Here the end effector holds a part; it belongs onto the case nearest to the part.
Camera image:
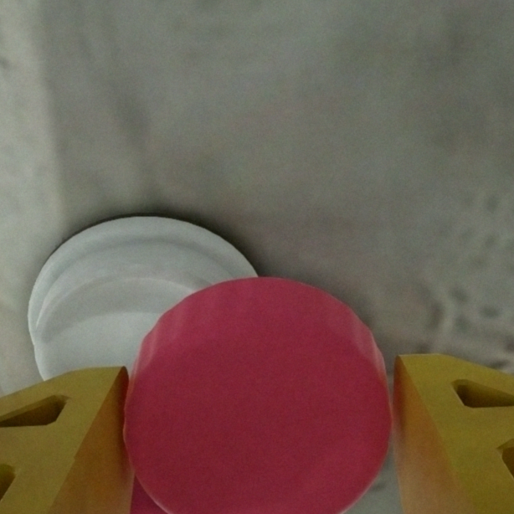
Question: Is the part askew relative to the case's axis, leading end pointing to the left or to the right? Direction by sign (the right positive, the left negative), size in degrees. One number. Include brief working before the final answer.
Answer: Leading end at [259, 388]
10 mm back along its center line: [258, 449]
If it were straight, that would be at [259, 459]
The difference has a component of 1.9 px to the left
At about 9.86 px/mm, that's 1.9 / 9.86 = 0.2 mm
Its tail end leans asin(0.2 / 10) = 1° that way, so its leading end points to the right
=> 1
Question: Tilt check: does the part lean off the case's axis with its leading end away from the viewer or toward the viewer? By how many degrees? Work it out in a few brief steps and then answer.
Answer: If it were straight, the part would be seen about 43° from end-on
It's seen about 36° from end-on
Its tail end leans 43 - 36 = 7° toward the viewer, so its leading end points away from the viewer
=> Away, 7°
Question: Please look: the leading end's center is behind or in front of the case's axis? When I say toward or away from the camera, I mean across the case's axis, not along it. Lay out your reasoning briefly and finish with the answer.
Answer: Leading end at [259, 388], case at [143, 354]
Gap along the axis ≈ 8.6 mm
Pushed straight on, it lands at [258, 336]
Its miss has a component of 24.1 px toward the viewer
Scale that way ≈ 6.51 px/mm
Offset = 24.1 / 6.51 = 3.7 mm
=> In front
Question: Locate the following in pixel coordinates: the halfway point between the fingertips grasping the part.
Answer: [258, 397]
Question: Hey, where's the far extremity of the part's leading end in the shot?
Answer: [247, 492]
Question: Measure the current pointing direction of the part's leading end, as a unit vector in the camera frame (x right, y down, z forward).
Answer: [-0.05, -0.30, 0.95]
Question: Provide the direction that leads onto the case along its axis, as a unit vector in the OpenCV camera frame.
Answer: [-0.06, -0.42, 0.90]
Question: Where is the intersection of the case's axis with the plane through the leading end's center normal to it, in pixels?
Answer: [135, 407]
